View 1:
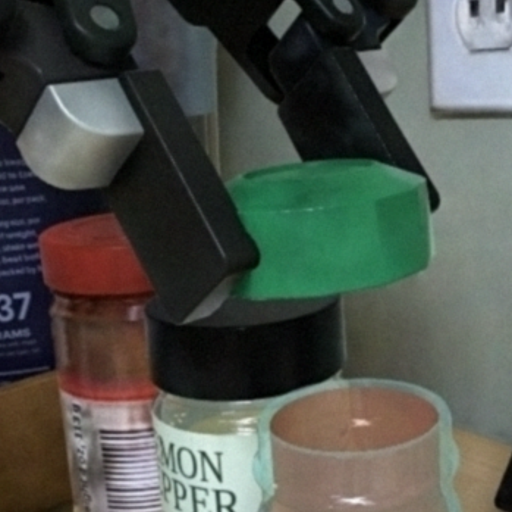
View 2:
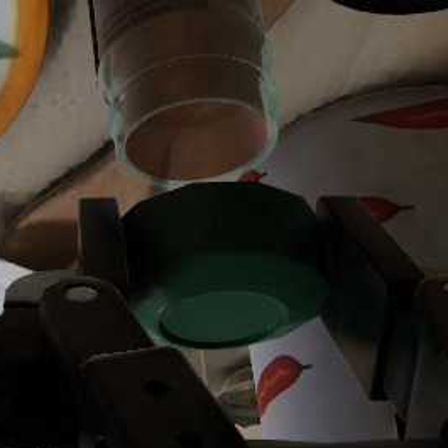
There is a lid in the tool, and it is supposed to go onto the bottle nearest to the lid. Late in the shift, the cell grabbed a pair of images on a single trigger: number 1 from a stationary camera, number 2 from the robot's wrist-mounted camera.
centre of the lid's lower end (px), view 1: (319, 267)
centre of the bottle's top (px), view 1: (354, 413)
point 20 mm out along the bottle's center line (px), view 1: (348, 306)
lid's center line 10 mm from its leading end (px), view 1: (312, 212)
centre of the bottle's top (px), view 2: (196, 146)
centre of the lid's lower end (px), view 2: (210, 240)
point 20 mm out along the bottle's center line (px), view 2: (208, 226)
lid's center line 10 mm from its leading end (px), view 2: (216, 286)
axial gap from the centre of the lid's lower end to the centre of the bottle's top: 26 mm
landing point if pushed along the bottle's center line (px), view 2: (195, 130)
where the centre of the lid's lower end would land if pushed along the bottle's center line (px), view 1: (326, 407)
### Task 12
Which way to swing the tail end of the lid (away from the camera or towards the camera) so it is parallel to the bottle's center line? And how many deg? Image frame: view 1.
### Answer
1° towards
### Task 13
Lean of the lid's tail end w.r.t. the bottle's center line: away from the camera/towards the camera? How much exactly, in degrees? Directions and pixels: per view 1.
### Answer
1° away
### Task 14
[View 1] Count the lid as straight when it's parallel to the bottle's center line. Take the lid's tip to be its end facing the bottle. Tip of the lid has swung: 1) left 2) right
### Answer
2
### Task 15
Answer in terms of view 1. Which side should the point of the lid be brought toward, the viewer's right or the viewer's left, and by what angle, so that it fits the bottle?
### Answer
The viewer's left, 3°
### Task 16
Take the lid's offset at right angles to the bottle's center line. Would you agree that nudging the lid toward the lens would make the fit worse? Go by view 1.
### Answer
No
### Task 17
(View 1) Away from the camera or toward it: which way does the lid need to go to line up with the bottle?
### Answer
toward
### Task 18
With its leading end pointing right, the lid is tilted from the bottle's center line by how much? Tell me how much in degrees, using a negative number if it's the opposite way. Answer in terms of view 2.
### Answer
1
